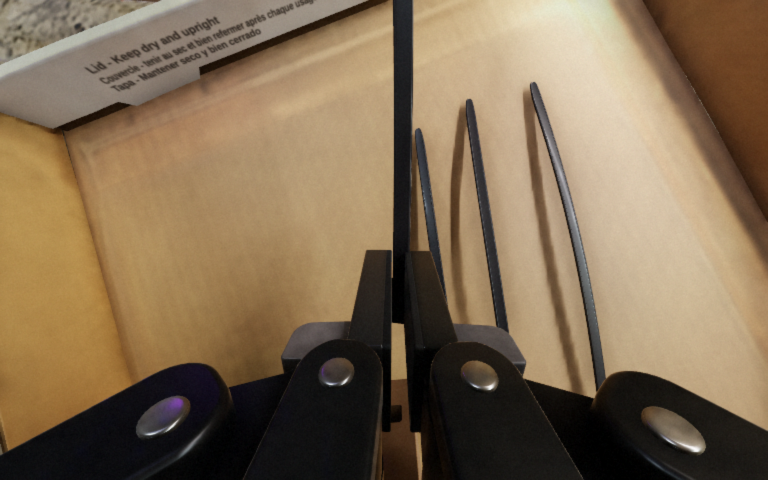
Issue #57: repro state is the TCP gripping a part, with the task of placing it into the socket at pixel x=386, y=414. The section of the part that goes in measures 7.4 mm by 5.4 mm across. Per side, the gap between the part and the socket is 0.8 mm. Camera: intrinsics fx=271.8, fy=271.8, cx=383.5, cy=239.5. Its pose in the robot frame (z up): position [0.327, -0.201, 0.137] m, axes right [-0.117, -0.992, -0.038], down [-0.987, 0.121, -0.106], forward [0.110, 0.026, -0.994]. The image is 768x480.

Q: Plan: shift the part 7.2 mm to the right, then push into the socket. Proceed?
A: No. That move goes the wrong way. Tilt the part's tail end 5° to the left and 9° further from the camera, pivoting on its leading end. Roll it 12° anticlockwise, as seen from its tail end. Shift the part 7.2 mm to the left. Then guide it straight in.
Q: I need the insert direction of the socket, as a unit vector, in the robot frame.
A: [-0.98, 0.00, -0.22]
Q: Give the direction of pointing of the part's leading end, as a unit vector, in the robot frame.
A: [-0.93, 0.09, -0.36]
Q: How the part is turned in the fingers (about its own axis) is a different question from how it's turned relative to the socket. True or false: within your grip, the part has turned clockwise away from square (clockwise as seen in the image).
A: True
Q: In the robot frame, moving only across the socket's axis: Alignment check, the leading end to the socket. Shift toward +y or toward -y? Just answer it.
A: +y
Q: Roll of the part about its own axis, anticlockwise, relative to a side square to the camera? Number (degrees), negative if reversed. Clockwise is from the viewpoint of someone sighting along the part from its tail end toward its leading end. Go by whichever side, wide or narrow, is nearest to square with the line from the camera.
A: -11
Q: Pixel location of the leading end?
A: (399, 320)
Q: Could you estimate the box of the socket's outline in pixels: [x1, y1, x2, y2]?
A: [371, 404, 402, 424]
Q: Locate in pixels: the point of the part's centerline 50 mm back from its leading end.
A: (396, 140)
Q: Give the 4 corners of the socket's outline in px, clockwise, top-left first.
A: (373, 406), (401, 404), (402, 421), (371, 424)
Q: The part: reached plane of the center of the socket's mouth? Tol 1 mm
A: no
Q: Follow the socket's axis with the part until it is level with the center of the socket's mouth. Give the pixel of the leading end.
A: (410, 410)
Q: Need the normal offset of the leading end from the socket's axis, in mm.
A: 7.3 mm
